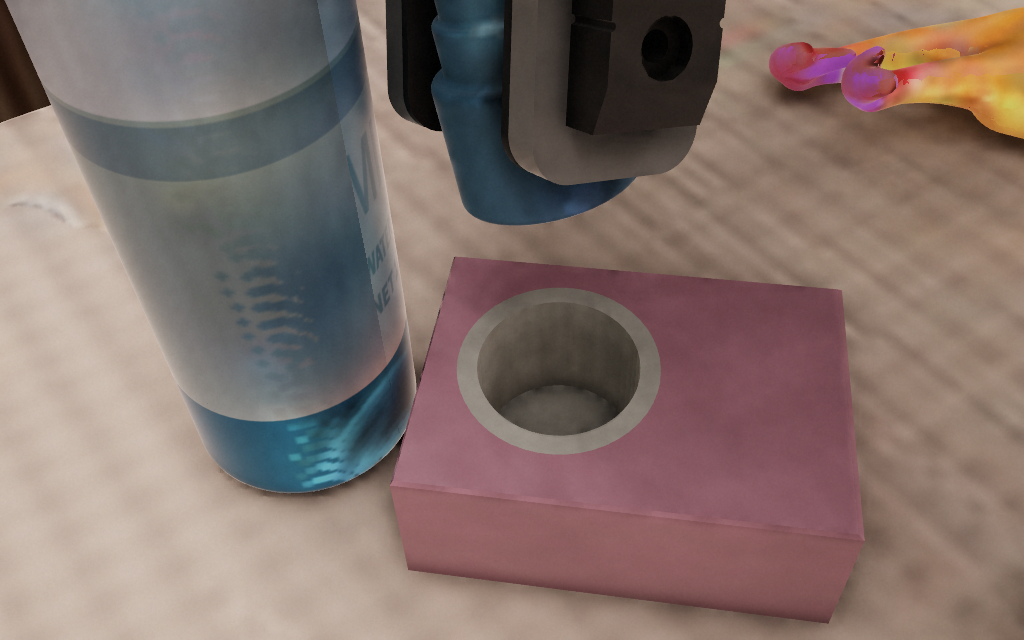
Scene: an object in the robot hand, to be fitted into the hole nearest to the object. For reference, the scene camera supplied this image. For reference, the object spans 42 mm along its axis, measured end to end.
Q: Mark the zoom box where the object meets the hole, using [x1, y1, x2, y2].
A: [300, 50, 780, 530]
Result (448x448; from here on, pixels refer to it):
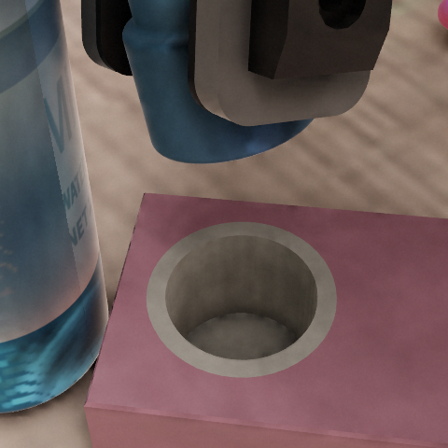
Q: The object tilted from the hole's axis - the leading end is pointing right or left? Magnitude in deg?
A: Right, 12 degrees
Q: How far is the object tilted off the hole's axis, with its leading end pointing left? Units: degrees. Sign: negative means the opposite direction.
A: -12
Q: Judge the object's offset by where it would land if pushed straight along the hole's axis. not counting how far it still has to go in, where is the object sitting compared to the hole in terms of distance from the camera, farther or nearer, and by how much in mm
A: farther, 4.0 mm
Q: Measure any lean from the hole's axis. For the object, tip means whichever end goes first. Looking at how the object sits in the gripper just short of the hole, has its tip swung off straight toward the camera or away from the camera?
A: Its tip has swung 17° toward the camera.
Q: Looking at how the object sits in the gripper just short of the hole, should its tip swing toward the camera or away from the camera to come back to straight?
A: Its tip should swing 17° away from the camera.
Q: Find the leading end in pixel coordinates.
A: [235, 124]
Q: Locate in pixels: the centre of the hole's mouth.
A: [241, 293]
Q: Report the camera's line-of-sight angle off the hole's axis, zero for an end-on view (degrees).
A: 40 degrees
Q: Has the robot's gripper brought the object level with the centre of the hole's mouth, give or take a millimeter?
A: No
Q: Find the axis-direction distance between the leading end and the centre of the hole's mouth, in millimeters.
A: 31.8 mm
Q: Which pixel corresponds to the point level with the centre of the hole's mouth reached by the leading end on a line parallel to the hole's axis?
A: [235, 275]
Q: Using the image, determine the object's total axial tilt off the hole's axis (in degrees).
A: 20 degrees
